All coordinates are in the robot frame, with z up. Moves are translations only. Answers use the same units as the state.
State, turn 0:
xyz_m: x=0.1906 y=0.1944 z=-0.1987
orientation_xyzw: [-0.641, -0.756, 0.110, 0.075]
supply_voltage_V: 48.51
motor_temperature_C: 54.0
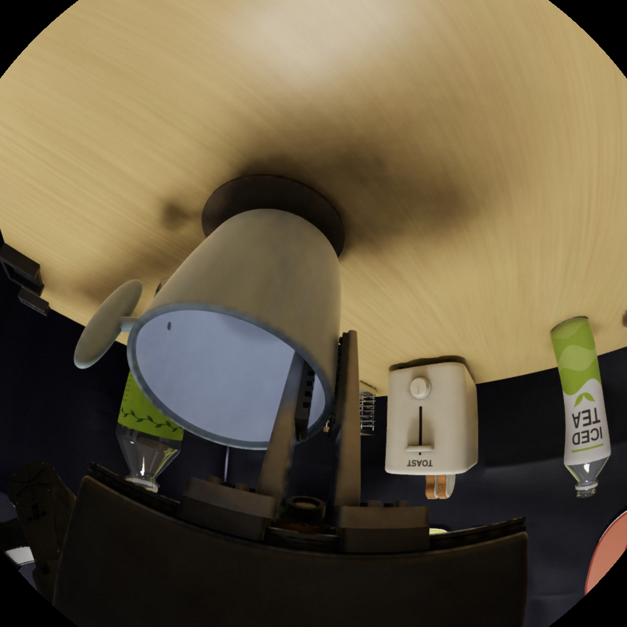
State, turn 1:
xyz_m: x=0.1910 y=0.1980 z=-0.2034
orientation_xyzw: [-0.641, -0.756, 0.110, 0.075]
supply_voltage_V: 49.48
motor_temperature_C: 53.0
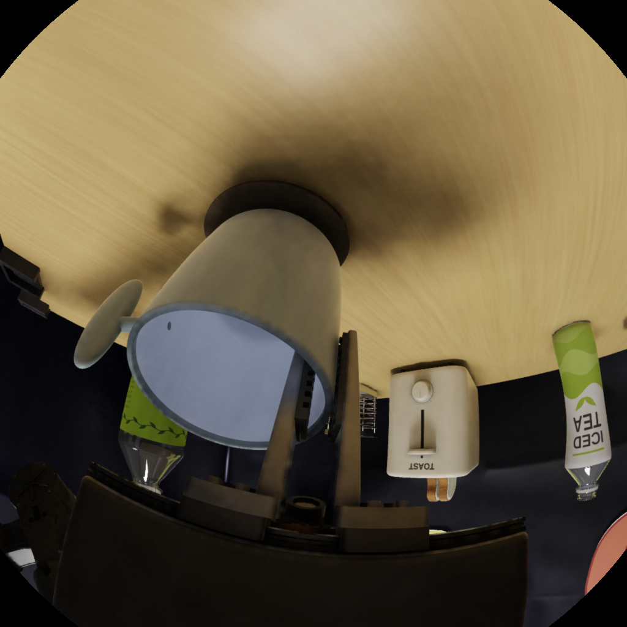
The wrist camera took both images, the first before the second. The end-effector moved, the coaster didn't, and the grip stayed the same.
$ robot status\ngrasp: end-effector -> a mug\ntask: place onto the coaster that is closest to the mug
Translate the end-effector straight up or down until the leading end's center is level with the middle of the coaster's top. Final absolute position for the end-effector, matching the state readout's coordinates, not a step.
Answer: x=0.1910 y=0.1980 z=-0.2320

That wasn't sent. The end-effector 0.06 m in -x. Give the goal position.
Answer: x=0.1310 y=0.1980 z=-0.2034
